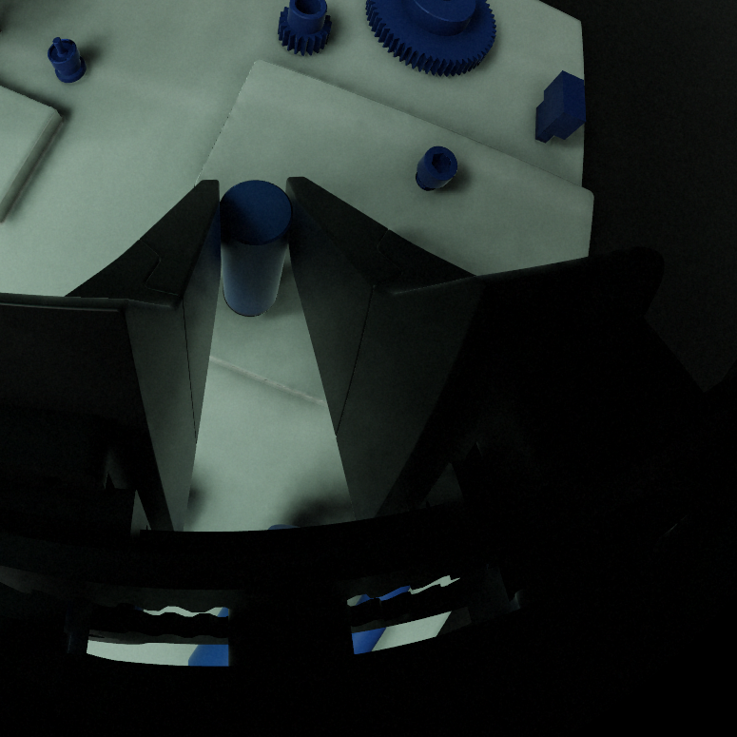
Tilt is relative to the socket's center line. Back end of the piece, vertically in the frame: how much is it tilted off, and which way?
12°, up
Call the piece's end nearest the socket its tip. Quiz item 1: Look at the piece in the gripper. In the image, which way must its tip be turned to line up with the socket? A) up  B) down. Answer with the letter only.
A
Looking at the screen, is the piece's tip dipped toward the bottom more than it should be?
Yes
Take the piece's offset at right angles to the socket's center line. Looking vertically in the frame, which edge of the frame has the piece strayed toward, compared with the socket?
The bottom edge
